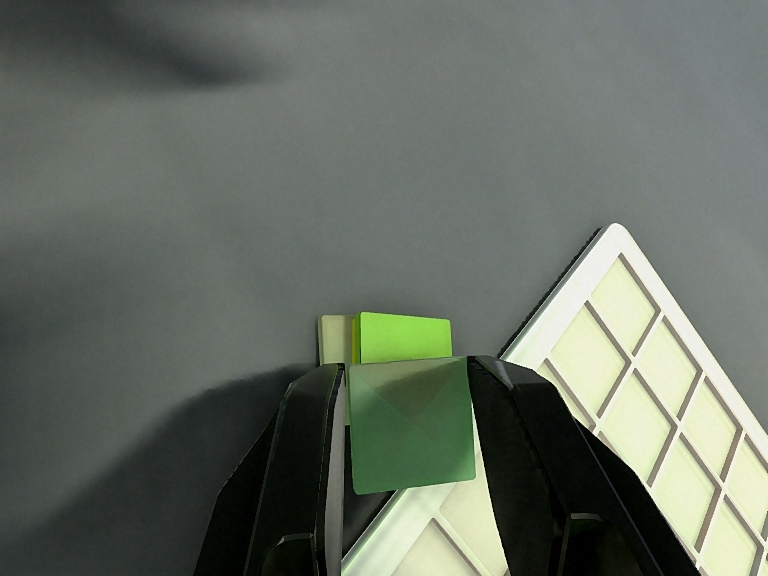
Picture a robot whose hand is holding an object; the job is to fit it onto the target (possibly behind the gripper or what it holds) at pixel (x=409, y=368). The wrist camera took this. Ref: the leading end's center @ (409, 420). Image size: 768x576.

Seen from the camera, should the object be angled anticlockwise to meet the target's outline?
No
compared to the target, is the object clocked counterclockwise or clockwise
counterclockwise
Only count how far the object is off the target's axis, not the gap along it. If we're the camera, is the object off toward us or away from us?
toward us
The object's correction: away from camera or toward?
Away from the camera.
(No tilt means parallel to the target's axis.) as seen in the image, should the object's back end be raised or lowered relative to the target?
it should be raised.
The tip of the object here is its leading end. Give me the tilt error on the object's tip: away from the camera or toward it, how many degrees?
Away from the camera, 19°
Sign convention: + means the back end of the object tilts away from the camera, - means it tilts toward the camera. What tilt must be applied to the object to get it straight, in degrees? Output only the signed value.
+19
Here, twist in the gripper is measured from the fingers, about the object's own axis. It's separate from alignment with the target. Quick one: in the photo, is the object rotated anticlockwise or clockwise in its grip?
It's rotated anticlockwise in its grip.
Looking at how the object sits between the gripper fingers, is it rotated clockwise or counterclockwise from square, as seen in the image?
Counterclockwise
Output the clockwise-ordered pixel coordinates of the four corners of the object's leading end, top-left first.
(346, 364), (463, 355), (471, 475), (352, 490)
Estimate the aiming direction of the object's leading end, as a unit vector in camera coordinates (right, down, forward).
[-0.20, 0.05, 0.98]
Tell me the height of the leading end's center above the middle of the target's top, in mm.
8.8 mm
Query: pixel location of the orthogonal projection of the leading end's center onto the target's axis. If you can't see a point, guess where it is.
(429, 364)
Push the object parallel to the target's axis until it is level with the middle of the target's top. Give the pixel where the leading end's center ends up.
(390, 421)
